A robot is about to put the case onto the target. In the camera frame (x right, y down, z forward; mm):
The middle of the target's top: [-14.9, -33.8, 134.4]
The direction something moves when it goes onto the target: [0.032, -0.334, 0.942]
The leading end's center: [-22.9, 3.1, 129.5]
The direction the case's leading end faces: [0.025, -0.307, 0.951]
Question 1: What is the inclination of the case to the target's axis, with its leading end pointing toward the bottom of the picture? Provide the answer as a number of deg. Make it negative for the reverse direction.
2

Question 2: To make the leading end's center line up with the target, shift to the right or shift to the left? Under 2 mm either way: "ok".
Right

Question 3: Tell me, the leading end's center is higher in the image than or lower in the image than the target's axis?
Lower
